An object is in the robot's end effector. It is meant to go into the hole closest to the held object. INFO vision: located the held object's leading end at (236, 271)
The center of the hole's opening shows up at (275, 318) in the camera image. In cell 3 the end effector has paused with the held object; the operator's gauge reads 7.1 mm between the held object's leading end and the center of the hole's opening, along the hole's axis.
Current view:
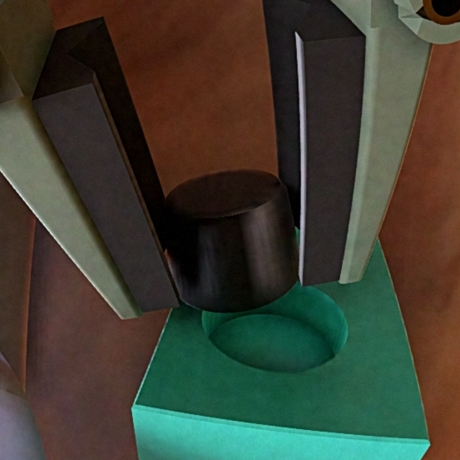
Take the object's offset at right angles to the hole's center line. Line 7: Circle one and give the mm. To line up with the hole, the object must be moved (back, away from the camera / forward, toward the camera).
Forward, toward the camera, 5.9 mm
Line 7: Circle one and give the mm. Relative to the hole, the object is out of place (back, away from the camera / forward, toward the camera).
Back, away from the camera, 5.9 mm
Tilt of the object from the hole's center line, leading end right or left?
Right
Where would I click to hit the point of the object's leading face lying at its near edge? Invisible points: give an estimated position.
(229, 314)
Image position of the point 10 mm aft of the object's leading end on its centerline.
(229, 232)
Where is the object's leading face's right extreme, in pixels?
(302, 268)
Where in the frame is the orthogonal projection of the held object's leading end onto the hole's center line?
(279, 291)
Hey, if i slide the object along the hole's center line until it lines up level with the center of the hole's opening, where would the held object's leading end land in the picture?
(234, 297)
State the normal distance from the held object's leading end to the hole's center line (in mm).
11.3
